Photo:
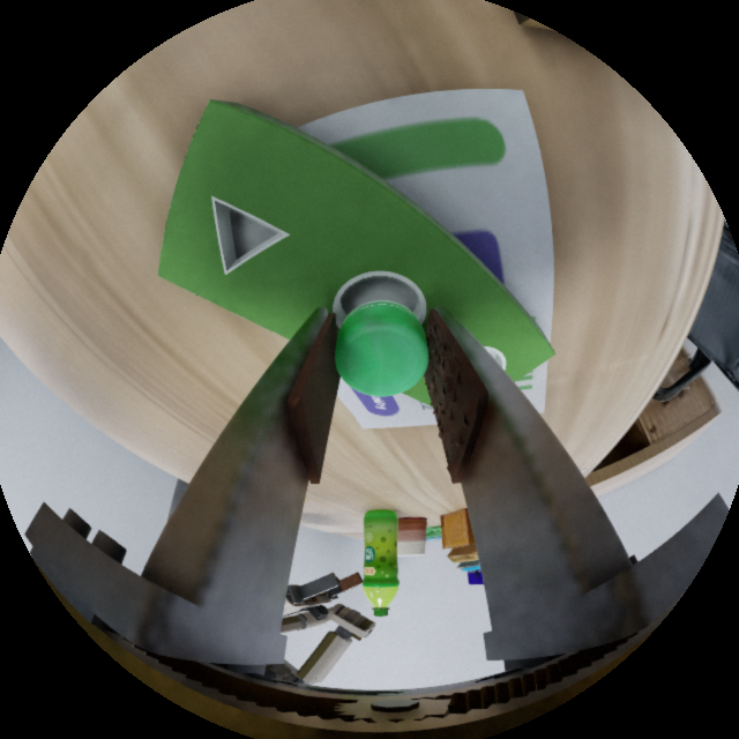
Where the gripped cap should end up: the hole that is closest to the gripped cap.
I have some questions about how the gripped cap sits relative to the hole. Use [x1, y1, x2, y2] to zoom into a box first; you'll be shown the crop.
[310, 240, 480, 410]
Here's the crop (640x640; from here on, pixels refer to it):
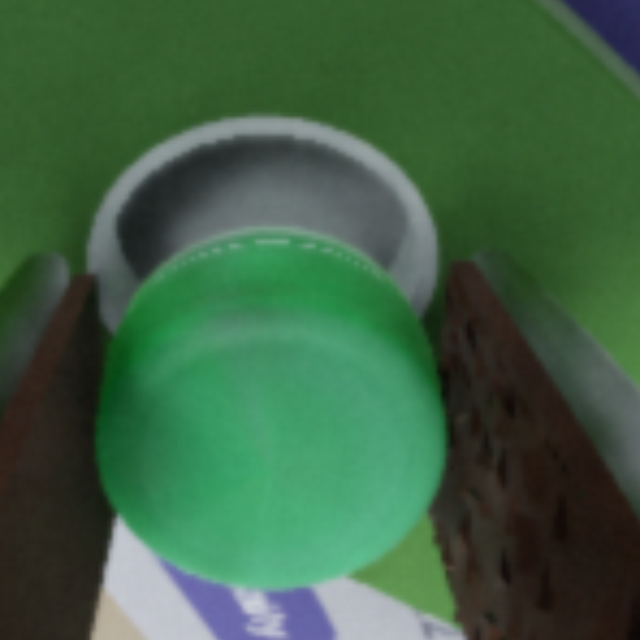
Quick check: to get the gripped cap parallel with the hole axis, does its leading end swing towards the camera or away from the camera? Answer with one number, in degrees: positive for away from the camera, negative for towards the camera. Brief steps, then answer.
If it were straight, the gripped cap would be seen about 42° from end-on
It's seen about 31° from end-on
Its rear end leans 42 - 31 = 11° towards the camera, so its leading end points away from the camera
Final answer: -11
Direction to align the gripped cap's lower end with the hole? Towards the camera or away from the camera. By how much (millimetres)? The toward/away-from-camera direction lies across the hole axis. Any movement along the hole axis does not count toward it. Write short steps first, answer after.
Leading end at (269,369), hole at (263,273)
Gap along the axis ≈ 9.8 mm
Pushed straight in, it lands at (267,304)
Its miss has a component of 31.7 px away from the camera
Scale that way ≈ 8.0 px/mm
Offset = 31.7 / 8.0 = 4.0 mm
Final answer: Towards, 4.0 mm
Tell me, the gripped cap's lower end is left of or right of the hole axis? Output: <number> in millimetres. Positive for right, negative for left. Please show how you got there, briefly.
Leading end at (269,369), hole at (263,273)
Gap along the axis ≈ 9.8 mm
Pushed straight in, it lands at (267,304)
Its miss has a component of 2.9 px right
Scale that way ≈ 10.06 px/mm
Offset = 2.9 / 10.06 = 0.3 mm
Final answer: +0.3
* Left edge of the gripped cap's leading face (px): (114,375)
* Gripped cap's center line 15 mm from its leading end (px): (272,466)
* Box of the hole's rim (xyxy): [106, 134, 419, 388]
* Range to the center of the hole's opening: 9.9 cm
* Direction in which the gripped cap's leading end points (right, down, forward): [0.02, -0.62, 0.79]
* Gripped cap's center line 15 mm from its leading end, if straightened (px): (273,491)
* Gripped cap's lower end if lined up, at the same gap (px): (265,337)
